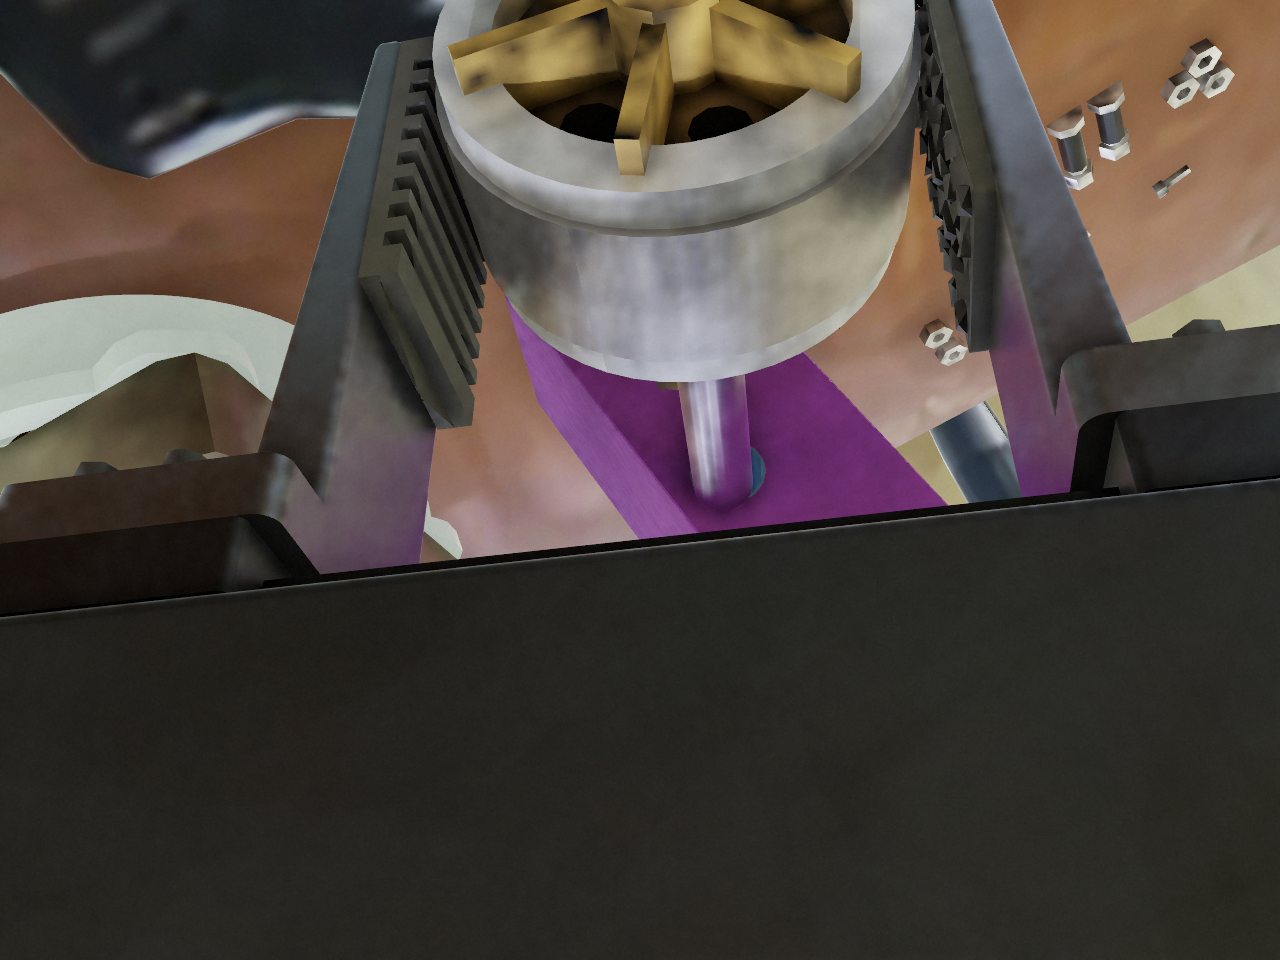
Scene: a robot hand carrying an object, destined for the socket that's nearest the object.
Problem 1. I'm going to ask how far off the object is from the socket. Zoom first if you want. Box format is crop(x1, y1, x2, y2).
crop(650, 350, 870, 570)
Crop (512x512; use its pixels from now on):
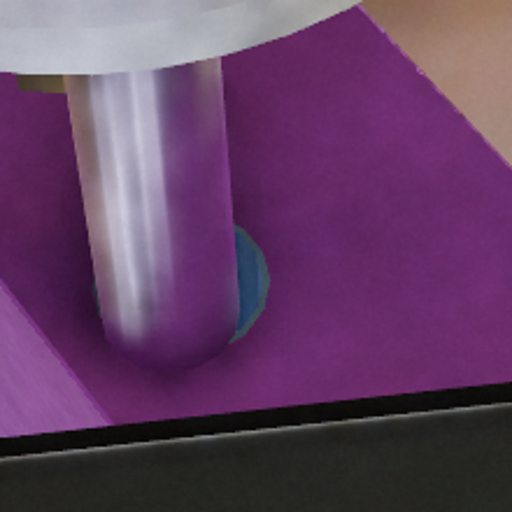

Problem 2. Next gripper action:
Move the object 1.0 mm right and 2.8 mm farther from the camera. Then push it straight in.

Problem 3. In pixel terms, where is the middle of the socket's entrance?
x=180, y=283

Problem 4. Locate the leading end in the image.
x=170, y=313

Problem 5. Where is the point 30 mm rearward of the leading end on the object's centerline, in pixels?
x=141, y=63

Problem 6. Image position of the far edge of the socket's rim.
x=173, y=215

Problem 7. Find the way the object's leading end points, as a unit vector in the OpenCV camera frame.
[0.12, 0.53, 0.84]

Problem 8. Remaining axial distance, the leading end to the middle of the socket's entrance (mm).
0.4 mm

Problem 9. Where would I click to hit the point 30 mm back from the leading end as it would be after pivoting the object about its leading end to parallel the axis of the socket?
x=142, y=60

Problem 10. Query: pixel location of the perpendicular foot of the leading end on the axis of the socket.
x=180, y=279

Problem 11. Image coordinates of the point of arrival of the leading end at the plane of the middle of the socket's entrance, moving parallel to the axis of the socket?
x=170, y=316
